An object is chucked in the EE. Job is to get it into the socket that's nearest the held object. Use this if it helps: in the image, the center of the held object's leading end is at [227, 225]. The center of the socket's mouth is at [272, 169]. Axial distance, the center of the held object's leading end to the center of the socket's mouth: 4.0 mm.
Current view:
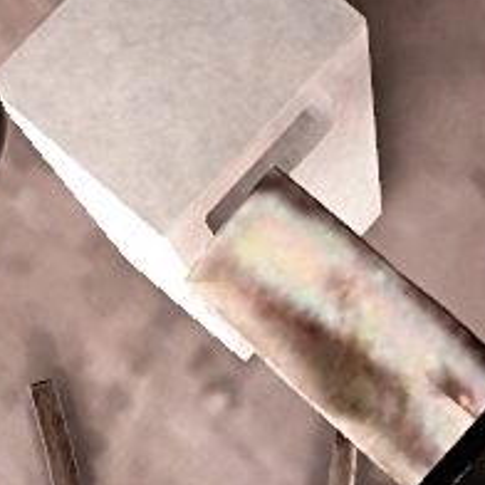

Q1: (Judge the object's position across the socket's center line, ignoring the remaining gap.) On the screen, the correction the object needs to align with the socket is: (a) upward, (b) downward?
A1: (a) upward

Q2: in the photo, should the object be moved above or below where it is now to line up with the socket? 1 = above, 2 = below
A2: 1

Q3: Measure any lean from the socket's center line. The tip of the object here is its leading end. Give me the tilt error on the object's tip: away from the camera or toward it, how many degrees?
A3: Toward the camera, 3°

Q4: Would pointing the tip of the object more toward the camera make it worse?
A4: Yes

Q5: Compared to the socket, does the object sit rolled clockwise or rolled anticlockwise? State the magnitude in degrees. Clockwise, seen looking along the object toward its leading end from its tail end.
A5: 4 degrees anticlockwise

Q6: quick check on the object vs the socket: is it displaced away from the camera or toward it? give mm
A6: toward the camera, 11.3 mm

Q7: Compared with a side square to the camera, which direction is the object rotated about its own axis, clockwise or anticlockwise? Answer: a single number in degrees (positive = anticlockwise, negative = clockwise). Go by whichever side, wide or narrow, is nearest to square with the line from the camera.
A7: -5

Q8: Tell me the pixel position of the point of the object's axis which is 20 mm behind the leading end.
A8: [335, 318]

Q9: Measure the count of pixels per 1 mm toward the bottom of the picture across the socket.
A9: 6.6

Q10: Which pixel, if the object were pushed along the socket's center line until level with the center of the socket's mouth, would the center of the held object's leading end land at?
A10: [206, 206]

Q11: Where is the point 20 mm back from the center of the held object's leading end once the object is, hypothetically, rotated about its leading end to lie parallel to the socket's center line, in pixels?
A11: [334, 318]
